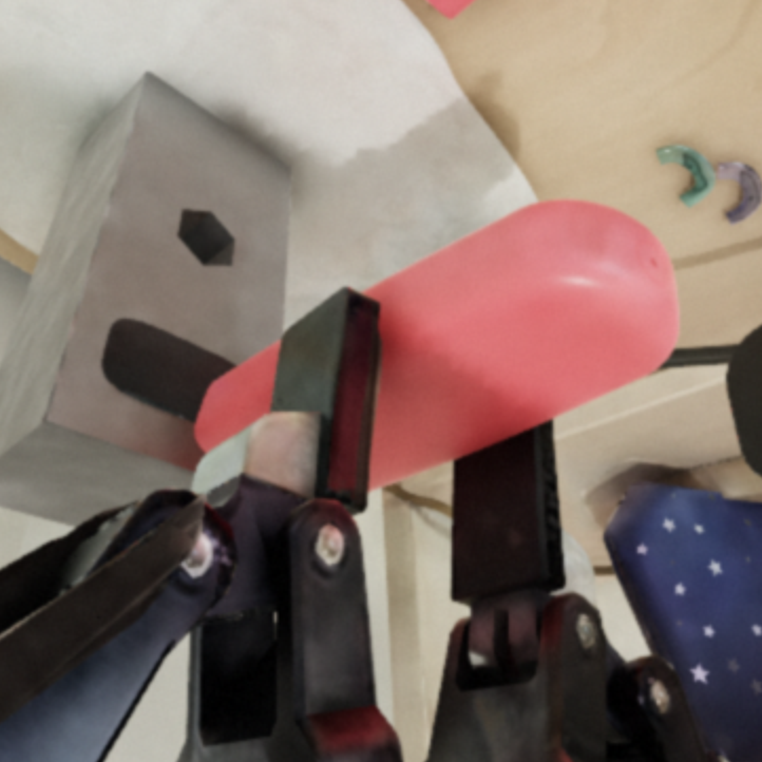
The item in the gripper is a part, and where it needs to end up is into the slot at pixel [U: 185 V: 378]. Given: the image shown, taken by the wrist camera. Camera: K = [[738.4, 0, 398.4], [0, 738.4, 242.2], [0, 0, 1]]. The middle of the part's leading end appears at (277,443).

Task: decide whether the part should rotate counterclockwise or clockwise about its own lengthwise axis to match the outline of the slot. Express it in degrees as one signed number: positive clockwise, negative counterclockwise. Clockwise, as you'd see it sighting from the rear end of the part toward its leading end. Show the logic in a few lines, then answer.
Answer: Across its leading end, its midline runs from (200,406) to (347,476)
Matched to the slot, that would run from (197,417) to (348,466)
So it's rolled about 7° clockwise
Answer: -7
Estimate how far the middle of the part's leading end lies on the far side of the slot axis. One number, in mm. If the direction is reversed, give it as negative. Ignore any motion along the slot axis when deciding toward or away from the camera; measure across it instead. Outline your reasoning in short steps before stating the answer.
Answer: Leading end at (277,443), slot at (185,378)
Gap along the axis ≈ 11.7 mm
Pushed straight in, it lands at (246,461)
Its miss has a component of 8.5 px away from the camera
Scale that way ≈ 3.12 px/mm
Offset = 8.5 / 3.12 = 2.7 mm
Answer: +2.7
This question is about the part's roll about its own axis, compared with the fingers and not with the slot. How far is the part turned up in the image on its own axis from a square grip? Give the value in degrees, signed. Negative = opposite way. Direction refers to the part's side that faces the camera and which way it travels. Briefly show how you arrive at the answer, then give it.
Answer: Across its leading end, its midline runs from (200,406) to (347,476)
Square in the fingers, that would run from (198,412) to (347,471)
So it's rolled about 4° up in the image
Answer: +4
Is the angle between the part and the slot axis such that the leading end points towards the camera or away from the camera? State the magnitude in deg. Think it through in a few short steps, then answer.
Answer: Leading end at (277,443)
50 mm back along its center line: (411,377)
If it were straight, that would be at (432,351)
The difference has a component of 27.3 px towards the camera
At about 2.64 px/mm, that's 27.3 / 2.64 = 10.3 mm
Its rear end leans asin(10.3 / 50) = 12° that way, so its leading end points away from the camera
Answer: Away, 12 degrees
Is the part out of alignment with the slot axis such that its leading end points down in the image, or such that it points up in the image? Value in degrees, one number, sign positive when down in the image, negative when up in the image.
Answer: -1
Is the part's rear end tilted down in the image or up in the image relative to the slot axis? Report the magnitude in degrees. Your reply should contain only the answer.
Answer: Down, 1 degree
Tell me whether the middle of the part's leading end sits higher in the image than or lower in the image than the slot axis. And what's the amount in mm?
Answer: Lower, 25.3 mm
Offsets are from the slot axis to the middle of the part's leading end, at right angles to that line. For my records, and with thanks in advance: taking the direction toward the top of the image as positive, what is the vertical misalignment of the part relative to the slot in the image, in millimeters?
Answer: -25.3 mm
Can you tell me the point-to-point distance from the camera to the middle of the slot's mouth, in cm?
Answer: 19.2 cm
